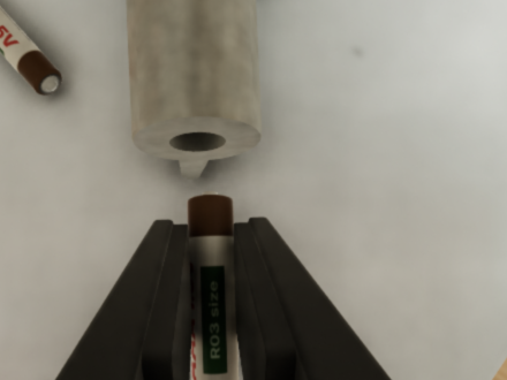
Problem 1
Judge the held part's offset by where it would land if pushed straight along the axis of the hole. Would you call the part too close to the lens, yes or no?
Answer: Yes

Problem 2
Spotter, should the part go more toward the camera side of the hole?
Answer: No

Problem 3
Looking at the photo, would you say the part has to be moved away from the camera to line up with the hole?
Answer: Yes

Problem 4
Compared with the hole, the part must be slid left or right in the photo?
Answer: Left
